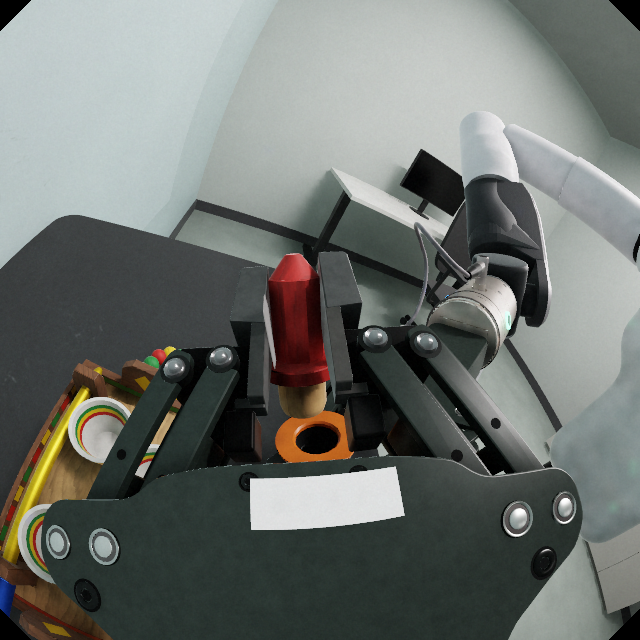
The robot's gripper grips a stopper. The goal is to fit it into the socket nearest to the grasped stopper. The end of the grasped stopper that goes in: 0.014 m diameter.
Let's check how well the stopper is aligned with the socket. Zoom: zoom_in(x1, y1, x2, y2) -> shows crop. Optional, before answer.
zoom_in(170, 230, 430, 490)
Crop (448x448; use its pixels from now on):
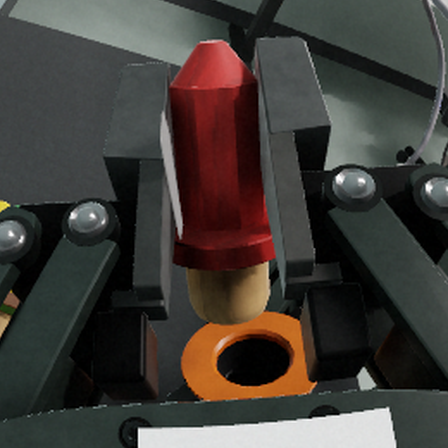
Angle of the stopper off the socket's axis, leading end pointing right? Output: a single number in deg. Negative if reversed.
-1
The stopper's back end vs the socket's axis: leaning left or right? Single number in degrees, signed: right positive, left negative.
1
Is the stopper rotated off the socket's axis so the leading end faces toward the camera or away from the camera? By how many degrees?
Toward, 6 deg
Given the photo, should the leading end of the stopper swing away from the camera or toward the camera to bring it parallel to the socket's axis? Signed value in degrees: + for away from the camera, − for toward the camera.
6
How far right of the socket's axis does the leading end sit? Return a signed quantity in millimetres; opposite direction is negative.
-3.1
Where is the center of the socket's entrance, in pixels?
[252, 356]
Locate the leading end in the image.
[230, 305]
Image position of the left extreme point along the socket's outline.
[213, 360]
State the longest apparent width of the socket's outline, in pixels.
78 px
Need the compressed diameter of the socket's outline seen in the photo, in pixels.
53 px
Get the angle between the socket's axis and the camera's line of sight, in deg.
45 deg
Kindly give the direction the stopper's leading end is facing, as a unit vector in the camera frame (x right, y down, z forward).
[0.04, 0.95, 0.29]
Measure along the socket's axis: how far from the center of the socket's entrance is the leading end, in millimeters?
13.3 mm
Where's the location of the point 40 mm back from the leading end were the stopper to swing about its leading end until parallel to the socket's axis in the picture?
[207, 83]
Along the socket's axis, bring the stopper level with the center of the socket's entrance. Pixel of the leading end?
[236, 357]
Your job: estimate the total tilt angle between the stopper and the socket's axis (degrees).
6 deg
